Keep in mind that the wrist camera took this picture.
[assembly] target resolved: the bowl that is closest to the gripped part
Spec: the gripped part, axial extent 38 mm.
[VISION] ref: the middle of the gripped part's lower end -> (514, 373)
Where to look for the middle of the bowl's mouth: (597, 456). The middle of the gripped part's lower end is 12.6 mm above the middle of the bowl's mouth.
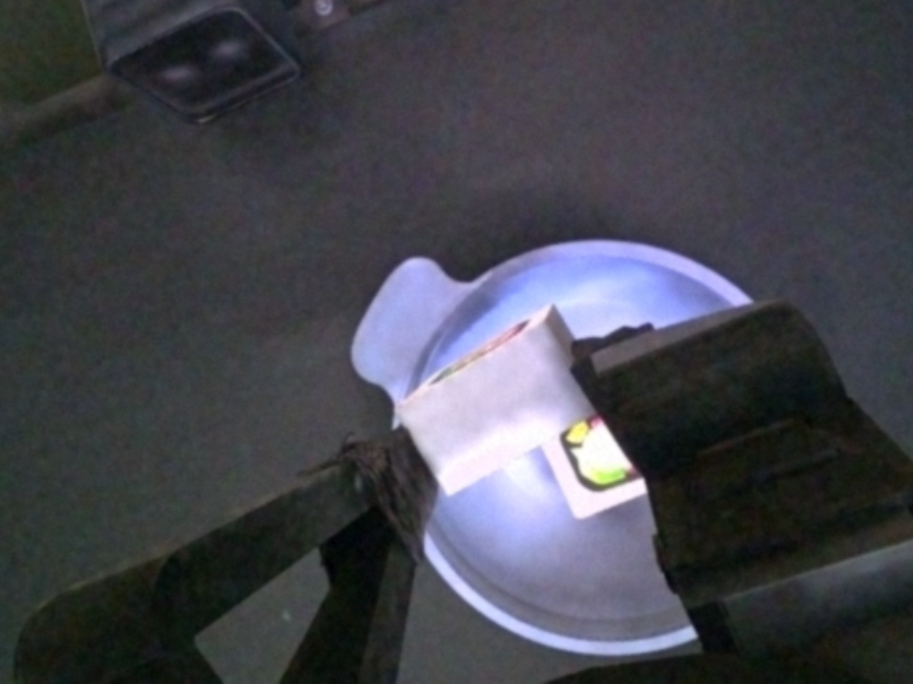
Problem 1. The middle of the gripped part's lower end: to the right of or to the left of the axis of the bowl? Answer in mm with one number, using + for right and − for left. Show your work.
Leading end at (514, 373), bowl at (597, 456)
Gap along the axis ≈ 12.6 mm
Pushed straight in, it lands at (517, 363)
Its miss has a component of 85.4 px left
Scale that way ≈ 3.6 px/mm
Offset = 85.4 / 3.6 = 23.7 mm
Answer: -23.7
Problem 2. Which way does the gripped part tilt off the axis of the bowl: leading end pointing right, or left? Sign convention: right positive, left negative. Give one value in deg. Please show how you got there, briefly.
Leading end at (514, 373)
30 mm back along its center line: (498, 402)
If it were straight, that would be at (502, 404)
The difference has a component of 3.9 px left
At about 4.66 px/mm, that's 3.9 / 4.66 = 0.8 mm
Its tail end leans asin(0.8 / 30) = 2° that way, so its leading end points right
Answer: 2
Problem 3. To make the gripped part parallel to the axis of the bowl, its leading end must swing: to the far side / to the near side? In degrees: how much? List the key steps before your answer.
If it were straight, the gripped part would be seen about 14° from end-on
It's seen about 13° from end-on
Its tail end leans 14 - 13 = 1° to the near side, so its leading end points to the far side
Answer: 1 degree to the near side
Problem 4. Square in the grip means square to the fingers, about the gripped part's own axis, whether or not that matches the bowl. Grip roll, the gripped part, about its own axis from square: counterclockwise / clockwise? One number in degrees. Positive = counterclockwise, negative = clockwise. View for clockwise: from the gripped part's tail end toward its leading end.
8
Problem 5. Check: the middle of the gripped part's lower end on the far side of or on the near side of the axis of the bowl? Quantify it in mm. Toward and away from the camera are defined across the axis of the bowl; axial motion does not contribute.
24.7 mm to the near side
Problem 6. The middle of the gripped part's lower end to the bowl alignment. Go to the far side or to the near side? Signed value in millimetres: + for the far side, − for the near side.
24.7
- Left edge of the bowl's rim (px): (402, 440)
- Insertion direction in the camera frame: [0.10, -0.12, 0.99]
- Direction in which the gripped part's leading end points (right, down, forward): [0.13, -0.10, 0.99]
